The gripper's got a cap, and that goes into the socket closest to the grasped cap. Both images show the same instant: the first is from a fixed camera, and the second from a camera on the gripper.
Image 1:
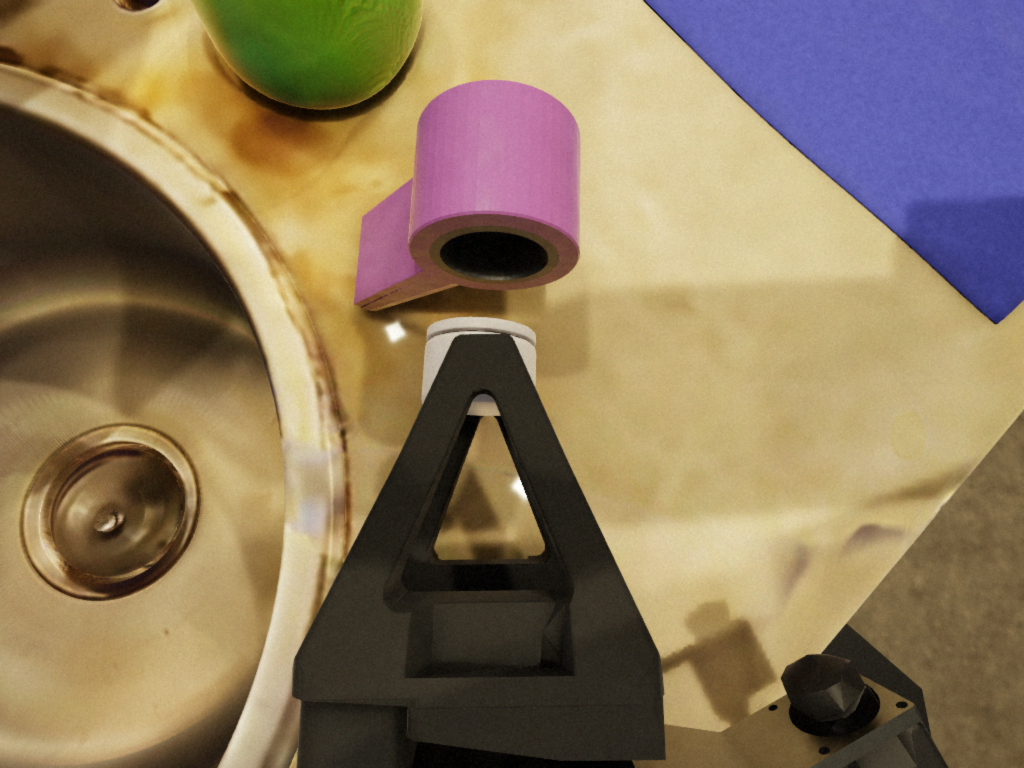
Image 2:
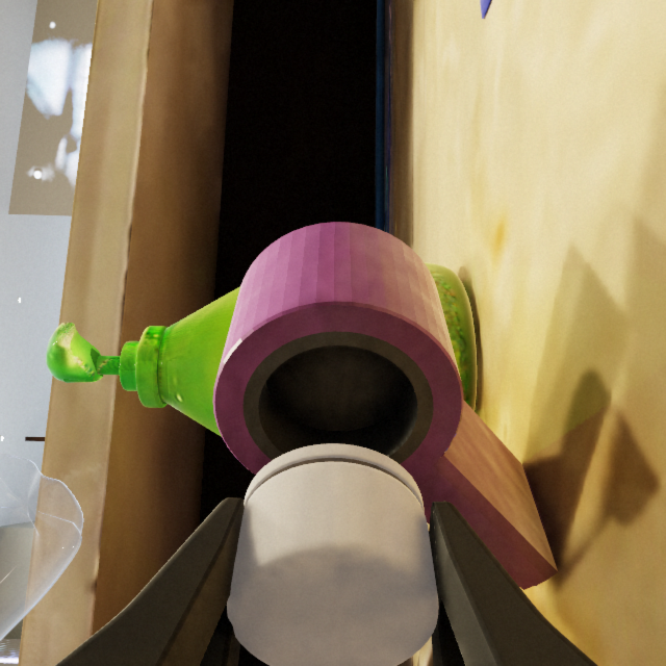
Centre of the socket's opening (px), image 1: (494, 258)
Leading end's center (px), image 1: (481, 334)
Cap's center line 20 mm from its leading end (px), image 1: (478, 404)
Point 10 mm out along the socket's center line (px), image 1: (493, 290)
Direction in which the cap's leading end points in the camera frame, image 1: [0.03, -0.98, 0.19]
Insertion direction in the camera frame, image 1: [0.03, -0.98, 0.19]
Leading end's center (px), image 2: (333, 510)
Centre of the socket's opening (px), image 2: (338, 412)
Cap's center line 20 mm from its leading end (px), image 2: (332, 613)
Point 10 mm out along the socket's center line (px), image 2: (338, 445)
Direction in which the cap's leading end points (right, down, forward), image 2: [0.01, -0.53, 0.85]
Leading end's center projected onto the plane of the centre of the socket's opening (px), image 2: (334, 422)
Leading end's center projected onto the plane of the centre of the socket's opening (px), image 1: (485, 257)
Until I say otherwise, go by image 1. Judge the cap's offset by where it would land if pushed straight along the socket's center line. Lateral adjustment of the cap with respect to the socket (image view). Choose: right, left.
Right
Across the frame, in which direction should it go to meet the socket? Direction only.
right
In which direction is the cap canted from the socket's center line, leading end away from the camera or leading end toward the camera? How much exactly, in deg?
0°
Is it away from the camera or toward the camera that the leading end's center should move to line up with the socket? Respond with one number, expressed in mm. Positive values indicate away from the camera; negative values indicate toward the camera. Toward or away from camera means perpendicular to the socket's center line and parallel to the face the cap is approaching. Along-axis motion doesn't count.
+0.6
